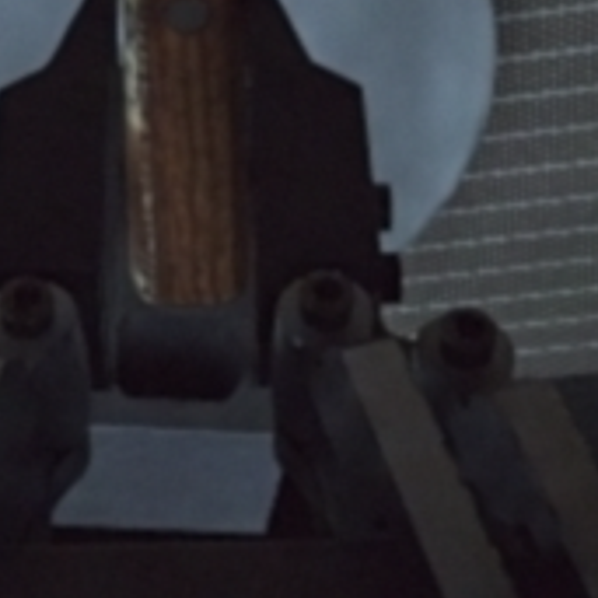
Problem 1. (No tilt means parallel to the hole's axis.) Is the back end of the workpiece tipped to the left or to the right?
left

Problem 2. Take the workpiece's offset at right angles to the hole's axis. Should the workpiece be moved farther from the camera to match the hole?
Yes

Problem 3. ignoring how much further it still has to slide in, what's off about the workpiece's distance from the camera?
it's too close

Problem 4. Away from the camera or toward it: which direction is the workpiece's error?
Toward the camera.
